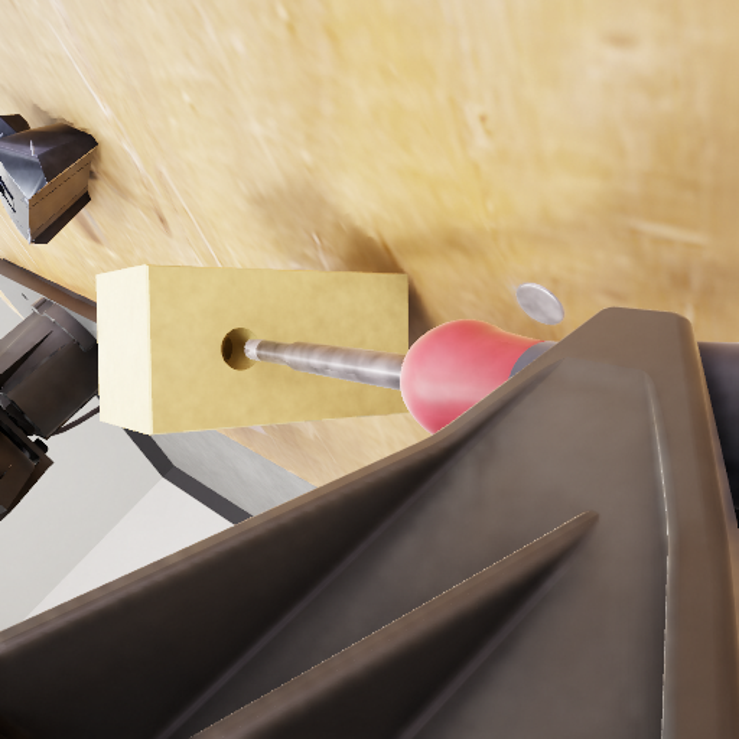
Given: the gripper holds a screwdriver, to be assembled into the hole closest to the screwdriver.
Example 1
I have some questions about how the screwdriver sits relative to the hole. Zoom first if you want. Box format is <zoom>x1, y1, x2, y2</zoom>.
<zoom>170, 250, 320, 400</zoom>
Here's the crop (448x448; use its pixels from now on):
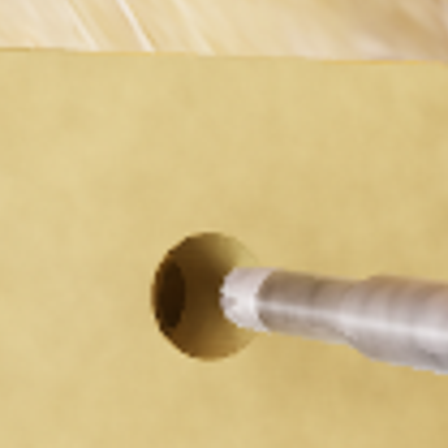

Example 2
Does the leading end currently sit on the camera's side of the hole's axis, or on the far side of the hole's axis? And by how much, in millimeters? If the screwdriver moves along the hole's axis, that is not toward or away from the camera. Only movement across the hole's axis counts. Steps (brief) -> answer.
Leading end at (227, 292), hole at (210, 296)
Gap along the axis ≈ 8.8 mm
Pushed straight in, it lands at (180, 291)
Its miss has a component of 30.2 px towards the camera
Scale that way ≈ 11.01 px/mm
Offset = 30.2 / 11.01 = 2.7 mm
Answer: Camera's side, 2.7 mm

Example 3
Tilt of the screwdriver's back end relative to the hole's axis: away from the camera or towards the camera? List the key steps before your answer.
Leading end at (227, 292)
30 mm back along its center line: (399, 319)
If it were straight, that would be at (417, 297)
The difference has a component of 16.3 px towards the camera
At about 12.43 px/mm, that's 16.3 / 12.43 = 1.3 mm
Its back end leans asin(1.3 / 30) = 2° that way, so its leading end points away from the camera
Answer: Towards

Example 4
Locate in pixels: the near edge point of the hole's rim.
(151, 294)

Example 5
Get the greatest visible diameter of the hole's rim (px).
128 px

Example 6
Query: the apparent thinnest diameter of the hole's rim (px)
116 px

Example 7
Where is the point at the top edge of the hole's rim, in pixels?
(212, 232)

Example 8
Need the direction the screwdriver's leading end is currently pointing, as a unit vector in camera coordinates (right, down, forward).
[-0.53, -0.08, 0.85]

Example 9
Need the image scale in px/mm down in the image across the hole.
12.0

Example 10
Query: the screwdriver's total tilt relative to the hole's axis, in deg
4 degrees
